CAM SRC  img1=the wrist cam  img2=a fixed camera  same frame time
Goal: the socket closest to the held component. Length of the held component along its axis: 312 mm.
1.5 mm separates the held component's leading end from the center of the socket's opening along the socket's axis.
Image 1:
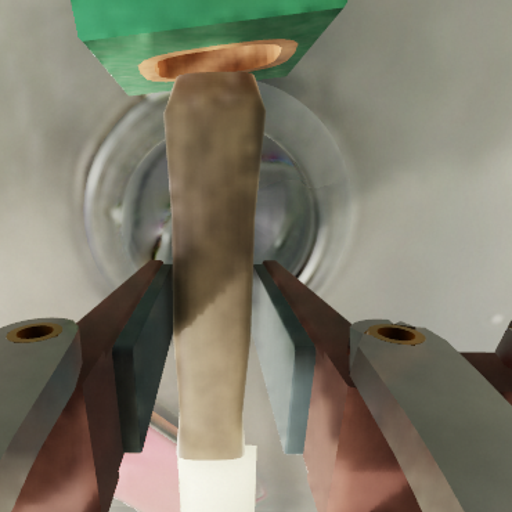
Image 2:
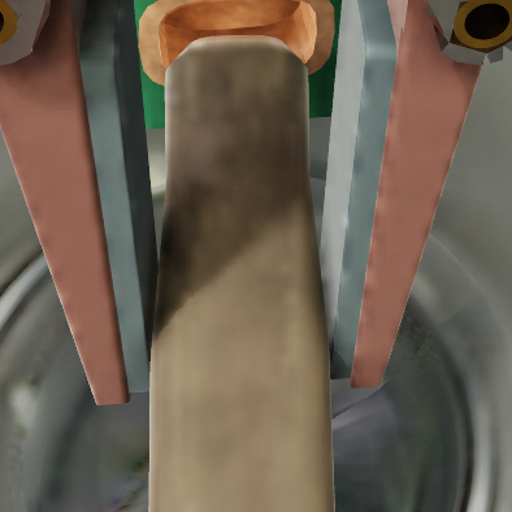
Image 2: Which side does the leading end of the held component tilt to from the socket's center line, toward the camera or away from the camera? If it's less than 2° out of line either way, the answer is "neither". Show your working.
Leading end at (237, 57)
50 mm back along its center line: (241, 270)
If it were straight, that would be at (280, 280)
The difference has a component of 15.9 px toward the camera
At about 4.1 px/mm, that's 15.9 / 4.1 = 3.9 mm
Its tail end leans asin(3.9 / 50) = 4° that way, so its leading end points away from the camera
Answer: Away
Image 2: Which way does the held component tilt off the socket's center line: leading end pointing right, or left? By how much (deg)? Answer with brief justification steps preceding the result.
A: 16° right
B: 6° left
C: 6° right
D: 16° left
Leading end at (237, 57)
50 mm back along its center line: (241, 270)
If it were straight, that would be at (280, 280)
The difference has a component of 36.4 px left
At about 7.06 px/mm, that's 36.4 / 7.06 = 5.2 mm
Its tail end leans asin(5.2 / 50) = 6° that way, so its leading end points right
Answer: C
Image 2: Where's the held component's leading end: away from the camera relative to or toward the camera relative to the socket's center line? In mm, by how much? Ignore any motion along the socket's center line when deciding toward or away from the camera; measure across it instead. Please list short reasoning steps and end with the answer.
Image 2: leading end at (237, 57), socket at (239, 39)
Image 1: leading end at (215, 74), socket at (216, 63)
Let g be the gap along the axis, d the offset away from image 2's camera, and s the offset to the right in image 2
s ≈ -0.8 mm
In image 2 it looks 3.1 mm out along the axis: 0.65 g + 0.76 d = 3.1
In image 1 it looks 2.2 mm out along the axis: 0.97 g + 0.23 d - 0.02 s = 2.2
Solving: g = 1.6 mm, d = 2.7 mm
Answer: Away, 2.7 mm
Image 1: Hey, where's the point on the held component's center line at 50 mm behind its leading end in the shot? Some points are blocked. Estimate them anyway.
(213, 283)
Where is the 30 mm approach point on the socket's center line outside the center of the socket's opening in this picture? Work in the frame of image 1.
(228, 202)
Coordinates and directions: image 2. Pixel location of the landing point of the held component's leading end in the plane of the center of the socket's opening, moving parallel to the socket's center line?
(236, 51)
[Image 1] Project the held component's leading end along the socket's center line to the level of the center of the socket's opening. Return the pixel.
(214, 66)
